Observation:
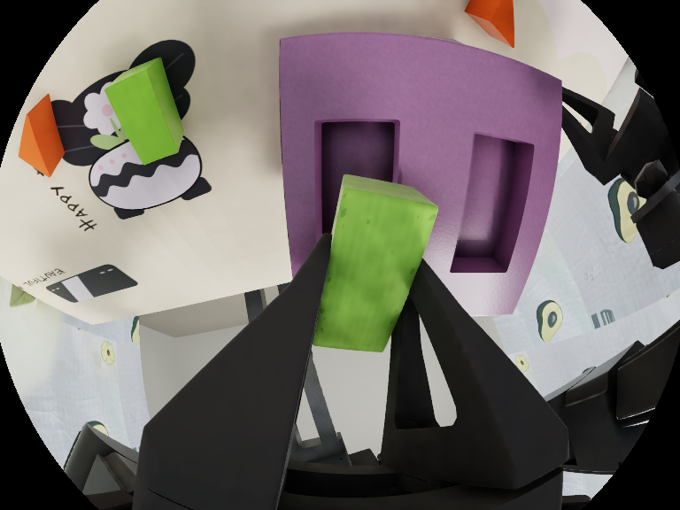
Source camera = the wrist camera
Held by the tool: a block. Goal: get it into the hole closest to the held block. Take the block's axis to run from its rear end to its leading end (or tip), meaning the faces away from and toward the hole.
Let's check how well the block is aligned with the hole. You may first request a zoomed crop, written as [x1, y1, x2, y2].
[170, 40, 550, 420]
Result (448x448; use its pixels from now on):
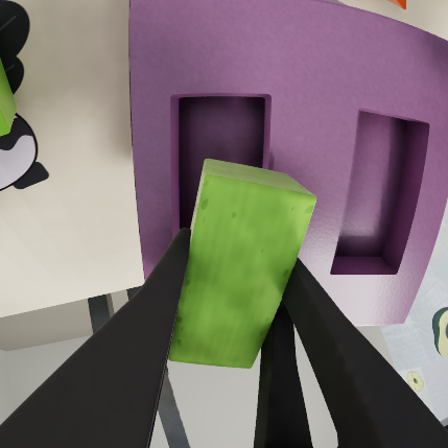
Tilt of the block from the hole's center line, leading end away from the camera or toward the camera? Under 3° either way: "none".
none
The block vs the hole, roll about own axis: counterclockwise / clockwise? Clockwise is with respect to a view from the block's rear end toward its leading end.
Clockwise
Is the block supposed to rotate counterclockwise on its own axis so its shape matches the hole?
Yes
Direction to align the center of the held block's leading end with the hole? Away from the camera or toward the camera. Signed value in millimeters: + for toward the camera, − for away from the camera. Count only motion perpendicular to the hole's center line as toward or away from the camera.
19.6
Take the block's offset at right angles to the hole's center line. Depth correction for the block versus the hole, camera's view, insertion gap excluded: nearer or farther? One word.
nearer
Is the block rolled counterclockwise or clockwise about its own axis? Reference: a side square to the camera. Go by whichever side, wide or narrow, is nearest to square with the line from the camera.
Clockwise
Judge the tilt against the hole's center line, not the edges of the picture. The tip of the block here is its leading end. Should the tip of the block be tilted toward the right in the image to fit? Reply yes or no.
yes
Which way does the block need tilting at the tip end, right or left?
Right
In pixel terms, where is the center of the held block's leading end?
[226, 249]
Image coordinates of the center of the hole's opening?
[218, 188]
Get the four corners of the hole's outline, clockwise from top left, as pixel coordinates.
[166, 93], [271, 94], [259, 272], [173, 269]
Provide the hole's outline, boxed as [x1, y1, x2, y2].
[166, 93, 271, 272]
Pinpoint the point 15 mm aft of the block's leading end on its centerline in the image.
[229, 270]
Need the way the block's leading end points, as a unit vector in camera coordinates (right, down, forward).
[0.01, -0.46, 0.89]
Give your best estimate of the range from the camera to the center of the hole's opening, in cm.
10.0 cm
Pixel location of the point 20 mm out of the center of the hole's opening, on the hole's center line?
[215, 206]
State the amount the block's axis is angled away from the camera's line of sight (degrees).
26.7°
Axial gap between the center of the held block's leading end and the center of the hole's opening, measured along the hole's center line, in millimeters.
Hard to tell from nearly end-on: probably 3 to 14 mm. A side view would settle it.
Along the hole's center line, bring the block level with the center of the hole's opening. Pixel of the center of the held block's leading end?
[226, 240]
